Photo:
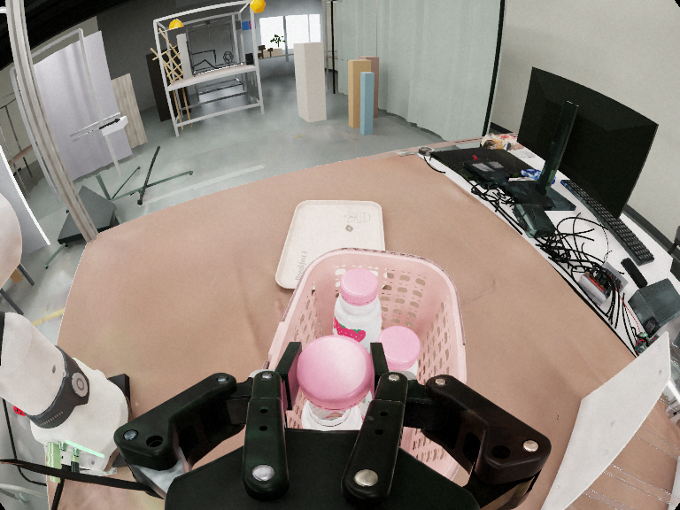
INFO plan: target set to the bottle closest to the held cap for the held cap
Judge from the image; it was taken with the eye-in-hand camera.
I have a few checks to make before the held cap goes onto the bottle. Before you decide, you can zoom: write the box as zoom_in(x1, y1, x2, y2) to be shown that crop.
zoom_in(230, 330, 400, 500)
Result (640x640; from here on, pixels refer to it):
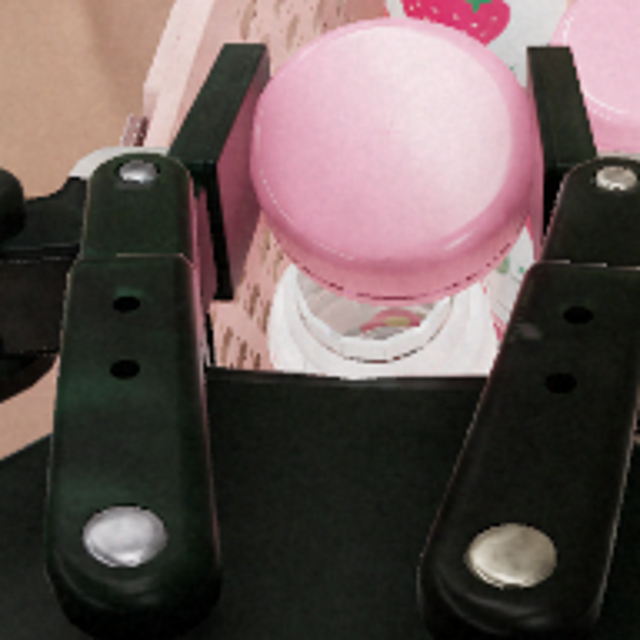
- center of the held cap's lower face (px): (397,179)
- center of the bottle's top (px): (371,269)
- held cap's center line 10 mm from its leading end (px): (393,151)
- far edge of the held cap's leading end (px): (381,64)
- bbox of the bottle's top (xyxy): [290, 197, 452, 345]
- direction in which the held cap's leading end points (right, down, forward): [0.04, 0.74, 0.68]
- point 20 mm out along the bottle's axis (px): (365,239)
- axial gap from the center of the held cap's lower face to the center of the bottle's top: 72 mm
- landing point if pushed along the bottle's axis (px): (408,309)
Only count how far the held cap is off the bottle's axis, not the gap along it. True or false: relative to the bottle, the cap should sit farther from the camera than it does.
True
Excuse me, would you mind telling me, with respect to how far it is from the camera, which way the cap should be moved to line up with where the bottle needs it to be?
Farther from the camera
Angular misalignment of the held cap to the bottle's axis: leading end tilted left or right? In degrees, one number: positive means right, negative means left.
1
